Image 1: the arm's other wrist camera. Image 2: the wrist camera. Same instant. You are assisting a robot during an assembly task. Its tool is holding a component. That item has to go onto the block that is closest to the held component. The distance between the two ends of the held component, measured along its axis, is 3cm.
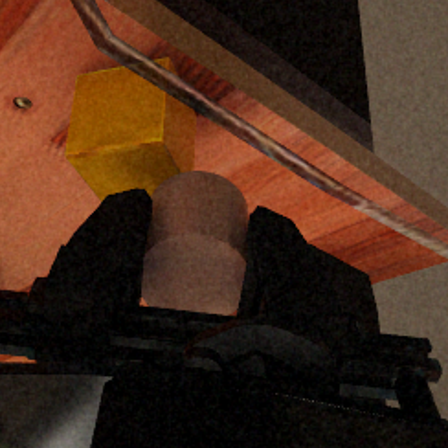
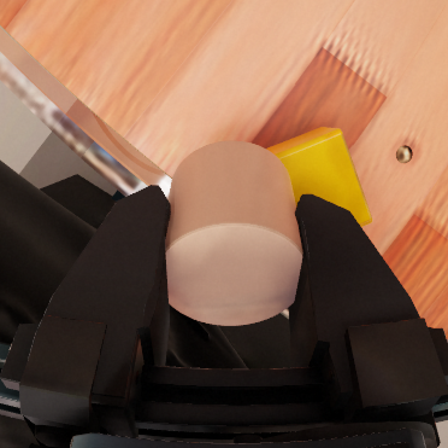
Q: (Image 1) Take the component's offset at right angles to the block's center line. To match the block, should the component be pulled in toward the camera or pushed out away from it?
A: Pulled in
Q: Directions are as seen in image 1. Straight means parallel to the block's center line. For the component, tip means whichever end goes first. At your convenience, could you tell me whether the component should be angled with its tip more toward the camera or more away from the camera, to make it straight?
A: Toward
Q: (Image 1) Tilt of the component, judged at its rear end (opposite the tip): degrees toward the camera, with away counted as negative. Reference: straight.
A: 27°
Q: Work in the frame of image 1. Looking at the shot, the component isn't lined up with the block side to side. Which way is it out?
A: Right
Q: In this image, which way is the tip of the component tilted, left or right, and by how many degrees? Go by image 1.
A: Right, 2 degrees
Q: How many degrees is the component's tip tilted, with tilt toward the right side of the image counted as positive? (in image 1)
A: 2°
